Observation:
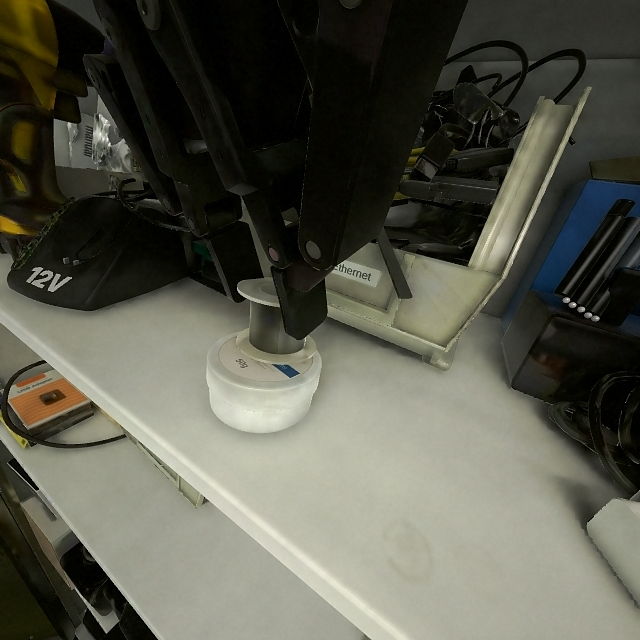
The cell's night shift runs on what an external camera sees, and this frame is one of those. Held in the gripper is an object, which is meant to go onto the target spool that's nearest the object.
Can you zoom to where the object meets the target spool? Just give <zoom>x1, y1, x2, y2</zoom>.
<zoom>170, 260, 430, 520</zoom>
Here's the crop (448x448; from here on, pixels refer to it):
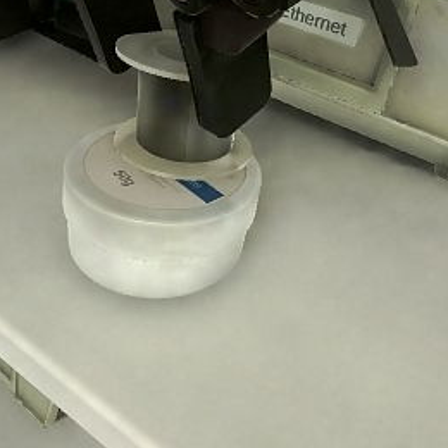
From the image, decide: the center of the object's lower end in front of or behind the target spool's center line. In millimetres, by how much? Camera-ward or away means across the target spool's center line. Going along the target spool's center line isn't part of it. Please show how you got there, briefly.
Lower end at (184, 143), target spool at (168, 160)
Gap along the axis ≈ 1.3 mm
Pushed straight on, it lands at (184, 146)
Its miss has a component of 15.1 px away from the viewer
Scale that way ≈ 1.69 px/mm
Offset = 15.1 / 1.69 = 8.9 mm
=> 8.9 mm behind
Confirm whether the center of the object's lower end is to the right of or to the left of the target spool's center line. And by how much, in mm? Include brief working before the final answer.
Lower end at (184, 143), target spool at (168, 160)
Gap along the axis ≈ 1.3 mm
Pushed straight on, it lands at (184, 146)
Its miss has a component of 14.0 px to the right
Scale that way ≈ 3.16 px/mm
Offset = 14.0 / 3.16 = 4.4 mm
=> 4.4 mm right
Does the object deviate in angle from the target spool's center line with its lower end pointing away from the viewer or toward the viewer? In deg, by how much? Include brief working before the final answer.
Lower end at (184, 143)
10 mm back along its center line: (187, 116)
If it were straight, that would be at (188, 116)
The difference has a component of 0.3 px away from the viewer
At about 1.46 px/mm, that's 0.3 / 1.46 = 0.2 mm
Its top leans asin(0.2 / 10) = 1° that way, so its lower end points toward the viewer
=> 1° toward
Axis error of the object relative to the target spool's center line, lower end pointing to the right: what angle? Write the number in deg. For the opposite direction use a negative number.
0
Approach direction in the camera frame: [-0.17, 0.89, 0.42]
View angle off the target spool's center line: 57°
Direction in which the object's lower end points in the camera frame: [-0.17, 0.90, 0.40]
